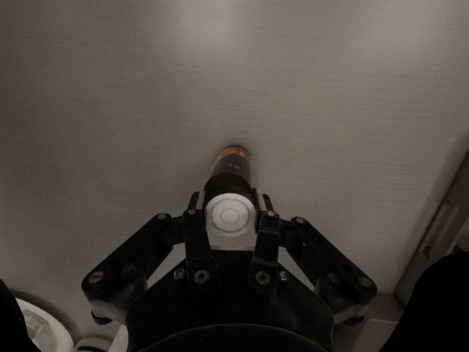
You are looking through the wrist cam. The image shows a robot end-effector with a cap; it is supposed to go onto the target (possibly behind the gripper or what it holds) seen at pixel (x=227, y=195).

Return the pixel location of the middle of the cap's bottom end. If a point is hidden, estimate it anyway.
(230,207)

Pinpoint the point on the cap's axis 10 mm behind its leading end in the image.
(230,214)

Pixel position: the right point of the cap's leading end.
(254,210)

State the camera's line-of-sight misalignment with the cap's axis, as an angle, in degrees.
34°

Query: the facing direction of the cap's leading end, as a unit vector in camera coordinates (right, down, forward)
[0.00, -0.43, 0.90]

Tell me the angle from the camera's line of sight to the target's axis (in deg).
30°

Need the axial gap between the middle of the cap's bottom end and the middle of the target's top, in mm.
2 mm

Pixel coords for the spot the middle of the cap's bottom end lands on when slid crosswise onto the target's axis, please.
(227,196)

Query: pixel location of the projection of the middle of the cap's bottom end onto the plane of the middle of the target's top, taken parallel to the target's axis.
(230,205)

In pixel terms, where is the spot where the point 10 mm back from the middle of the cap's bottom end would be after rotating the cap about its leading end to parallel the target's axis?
(229,213)

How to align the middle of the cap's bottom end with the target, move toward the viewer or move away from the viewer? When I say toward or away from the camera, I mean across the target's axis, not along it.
Toward

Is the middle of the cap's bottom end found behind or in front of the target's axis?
Behind
